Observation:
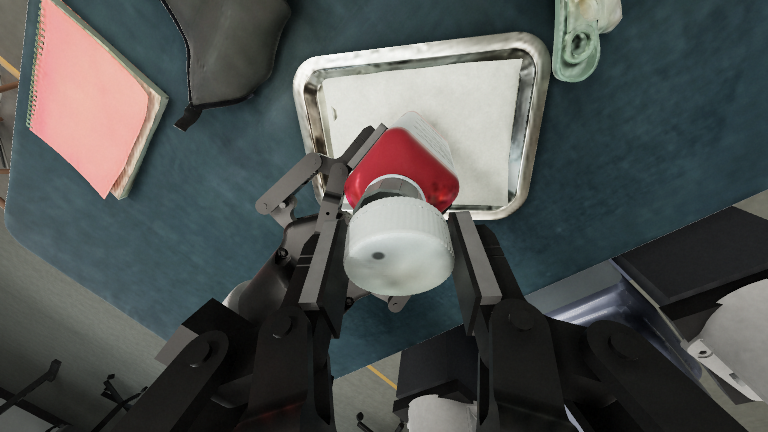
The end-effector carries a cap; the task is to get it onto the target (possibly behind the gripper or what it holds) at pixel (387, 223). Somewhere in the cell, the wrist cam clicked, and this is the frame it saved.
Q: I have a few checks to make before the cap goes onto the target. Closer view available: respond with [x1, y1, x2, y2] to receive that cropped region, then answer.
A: [330, 120, 510, 300]
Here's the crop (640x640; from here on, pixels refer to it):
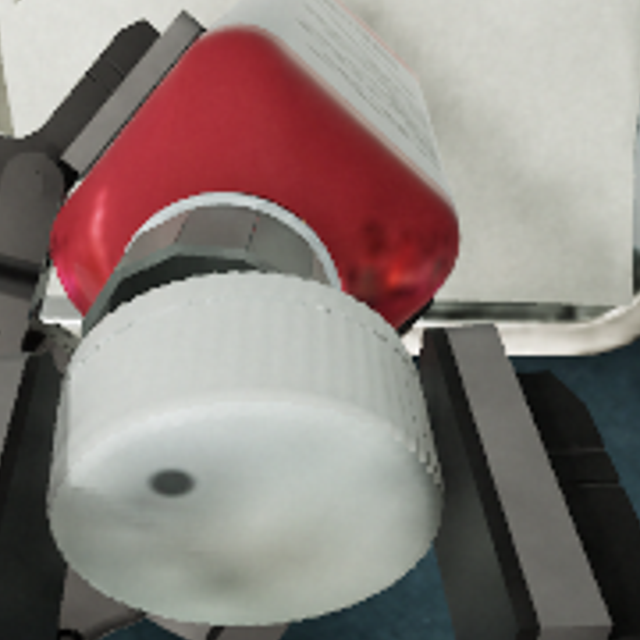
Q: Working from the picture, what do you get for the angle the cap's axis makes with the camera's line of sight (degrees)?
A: 48
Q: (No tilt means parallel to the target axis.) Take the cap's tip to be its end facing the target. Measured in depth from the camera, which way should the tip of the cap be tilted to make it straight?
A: Away from the camera
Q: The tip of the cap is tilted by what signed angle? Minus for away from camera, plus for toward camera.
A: +15°
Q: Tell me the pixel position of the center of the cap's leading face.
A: (238, 404)
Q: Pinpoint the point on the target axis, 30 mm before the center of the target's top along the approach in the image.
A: (157, 506)
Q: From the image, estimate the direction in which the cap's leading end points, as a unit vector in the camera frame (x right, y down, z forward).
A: [0.00, -0.70, 0.72]
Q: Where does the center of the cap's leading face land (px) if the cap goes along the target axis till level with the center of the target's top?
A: (252, 349)
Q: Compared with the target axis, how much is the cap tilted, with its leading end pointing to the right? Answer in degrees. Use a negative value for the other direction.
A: -13
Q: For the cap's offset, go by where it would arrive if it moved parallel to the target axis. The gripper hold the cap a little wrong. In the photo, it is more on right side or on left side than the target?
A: Right side
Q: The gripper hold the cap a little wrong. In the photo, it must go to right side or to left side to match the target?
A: Left side
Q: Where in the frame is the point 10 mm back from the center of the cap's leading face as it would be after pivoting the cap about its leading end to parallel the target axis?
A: (226, 452)
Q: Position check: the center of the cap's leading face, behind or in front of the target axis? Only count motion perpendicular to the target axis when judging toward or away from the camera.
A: in front
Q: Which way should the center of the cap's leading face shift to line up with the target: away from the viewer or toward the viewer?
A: away
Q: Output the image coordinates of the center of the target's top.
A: (205, 367)
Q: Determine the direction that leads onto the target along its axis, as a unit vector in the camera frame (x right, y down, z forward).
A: [0.18, -0.45, 0.87]
